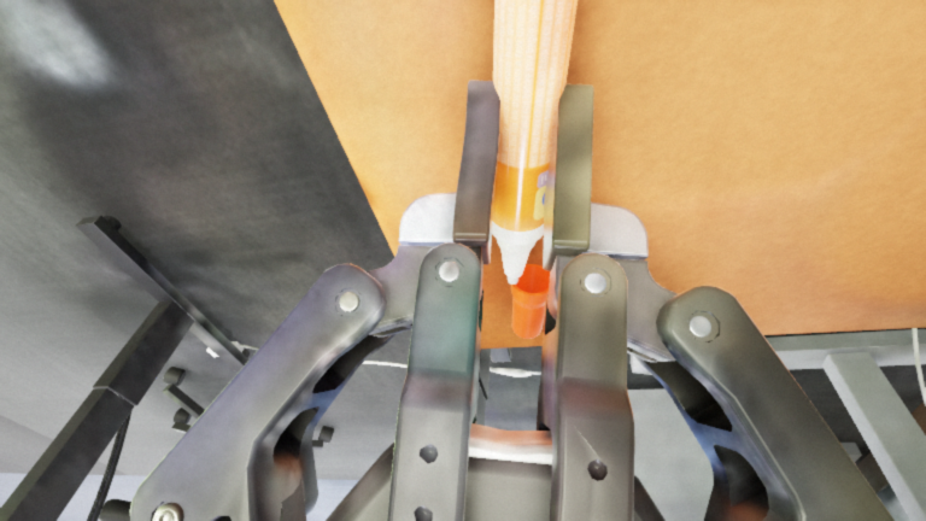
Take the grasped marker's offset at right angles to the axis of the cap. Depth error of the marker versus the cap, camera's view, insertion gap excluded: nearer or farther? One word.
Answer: nearer
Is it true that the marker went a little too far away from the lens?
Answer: No
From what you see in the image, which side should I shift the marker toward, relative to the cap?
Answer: The right
